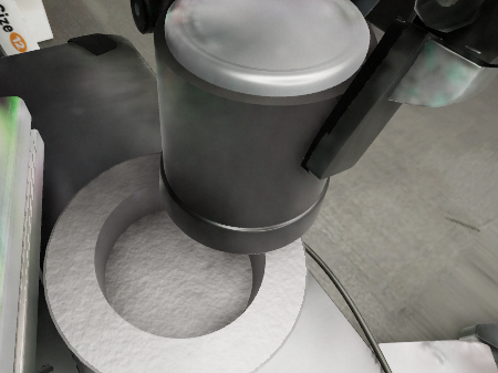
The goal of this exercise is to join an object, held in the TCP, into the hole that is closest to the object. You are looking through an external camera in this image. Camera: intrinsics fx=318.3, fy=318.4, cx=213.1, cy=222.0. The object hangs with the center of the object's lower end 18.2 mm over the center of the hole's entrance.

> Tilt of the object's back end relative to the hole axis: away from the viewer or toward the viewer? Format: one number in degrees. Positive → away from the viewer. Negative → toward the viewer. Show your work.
If it were straight, the object would be seen about 39° from end-on
It's seen about 39° from end-on
Its back end leans 39 - 39 = 0°
=> 0

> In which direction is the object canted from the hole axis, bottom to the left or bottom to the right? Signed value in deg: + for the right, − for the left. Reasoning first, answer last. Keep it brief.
Bottom at [241, 181]
50 mm back along its center line: [255, 87]
If it were straight, that would be at [270, 90]
The difference has a component of 15.4 px to the left
At about 3.03 px/mm, that's 15.4 / 3.03 = 5.1 mm
Its back end leans asin(5.1 / 50) = 6° that way, so its bottom points to the right
=> +6

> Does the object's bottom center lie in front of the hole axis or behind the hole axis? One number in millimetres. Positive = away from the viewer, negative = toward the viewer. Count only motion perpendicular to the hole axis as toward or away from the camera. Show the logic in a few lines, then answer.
Bottom at [241, 181], hole at [182, 249]
Gap along the axis ≈ 18.2 mm
Pushed straight in, it lands at [234, 202]
Its miss has a component of 57.2 px away from the viewer
Scale that way ≈ 1.78 px/mm
Offset = 57.2 / 1.78 = 32.1 mm
=> +32.1

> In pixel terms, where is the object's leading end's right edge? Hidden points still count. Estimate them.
[322, 194]
